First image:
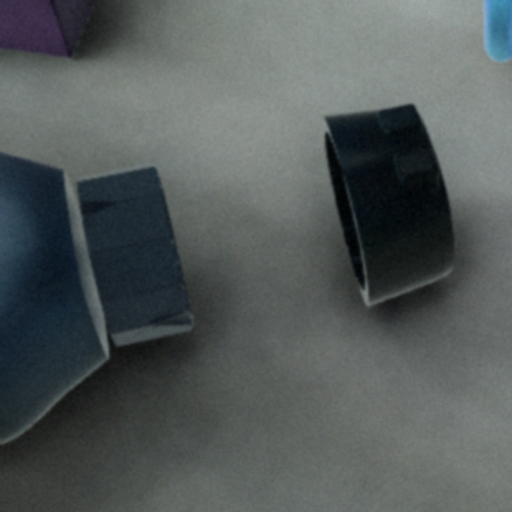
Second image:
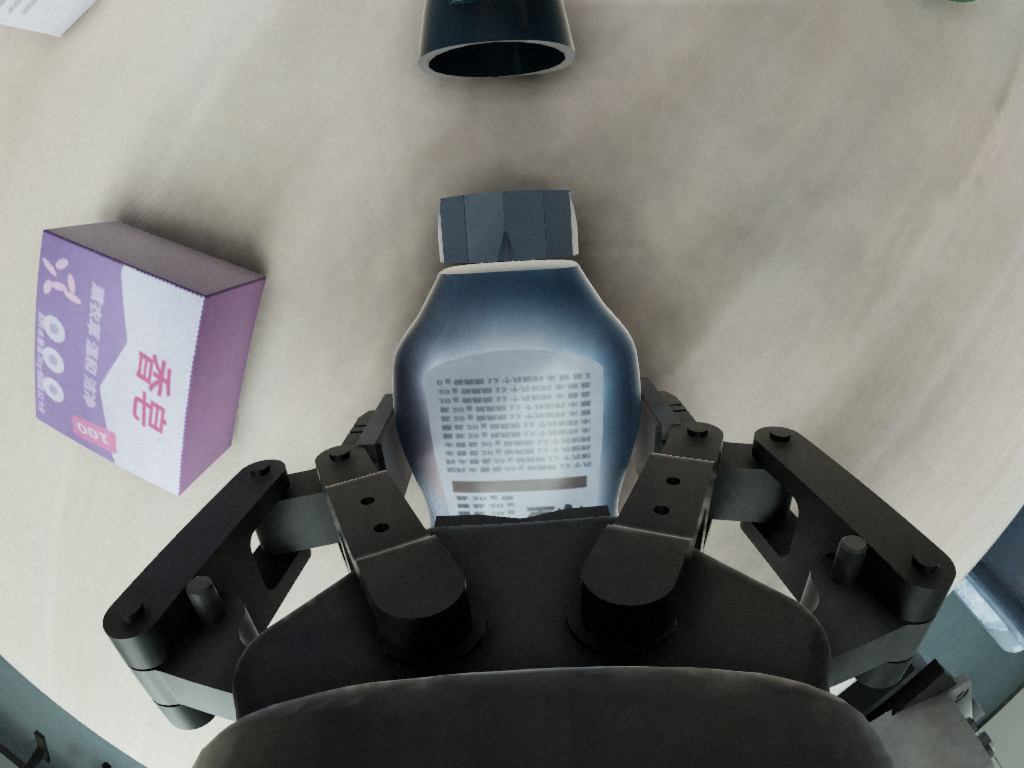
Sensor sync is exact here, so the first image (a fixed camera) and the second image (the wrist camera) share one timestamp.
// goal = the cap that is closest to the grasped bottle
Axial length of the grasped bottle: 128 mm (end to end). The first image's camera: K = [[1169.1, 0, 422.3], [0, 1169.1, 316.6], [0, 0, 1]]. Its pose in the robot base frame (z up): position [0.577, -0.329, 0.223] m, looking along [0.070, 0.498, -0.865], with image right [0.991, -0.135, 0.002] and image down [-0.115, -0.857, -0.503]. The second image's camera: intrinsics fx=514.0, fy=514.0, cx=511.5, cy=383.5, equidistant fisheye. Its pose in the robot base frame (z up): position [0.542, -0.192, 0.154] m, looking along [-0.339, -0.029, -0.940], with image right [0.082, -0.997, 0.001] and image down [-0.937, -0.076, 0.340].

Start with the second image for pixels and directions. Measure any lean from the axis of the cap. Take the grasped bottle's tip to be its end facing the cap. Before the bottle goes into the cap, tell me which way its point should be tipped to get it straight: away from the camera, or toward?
Toward
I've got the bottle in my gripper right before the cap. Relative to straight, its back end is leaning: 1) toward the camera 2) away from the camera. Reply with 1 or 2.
1
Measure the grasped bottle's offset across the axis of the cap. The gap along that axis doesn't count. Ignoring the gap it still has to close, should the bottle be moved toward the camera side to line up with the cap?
No
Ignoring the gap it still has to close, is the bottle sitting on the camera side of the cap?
Yes
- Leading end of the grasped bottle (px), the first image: [175, 245]
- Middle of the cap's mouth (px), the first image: [344, 211]
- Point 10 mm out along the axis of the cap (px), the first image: [298, 222]
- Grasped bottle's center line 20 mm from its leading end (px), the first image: [77, 265]
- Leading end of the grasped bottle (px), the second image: [505, 194]
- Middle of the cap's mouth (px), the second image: [496, 61]
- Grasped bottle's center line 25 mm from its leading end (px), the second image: [510, 291]
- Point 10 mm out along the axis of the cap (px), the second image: [498, 97]
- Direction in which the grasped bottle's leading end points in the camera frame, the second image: [-0.06, -0.95, -0.30]
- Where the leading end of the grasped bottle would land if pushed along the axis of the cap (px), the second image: [497, 59]
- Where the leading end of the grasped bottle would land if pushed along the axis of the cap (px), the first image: [344, 206]
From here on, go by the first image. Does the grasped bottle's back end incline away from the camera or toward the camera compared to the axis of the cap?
Toward
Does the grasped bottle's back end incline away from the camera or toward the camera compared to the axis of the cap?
Toward
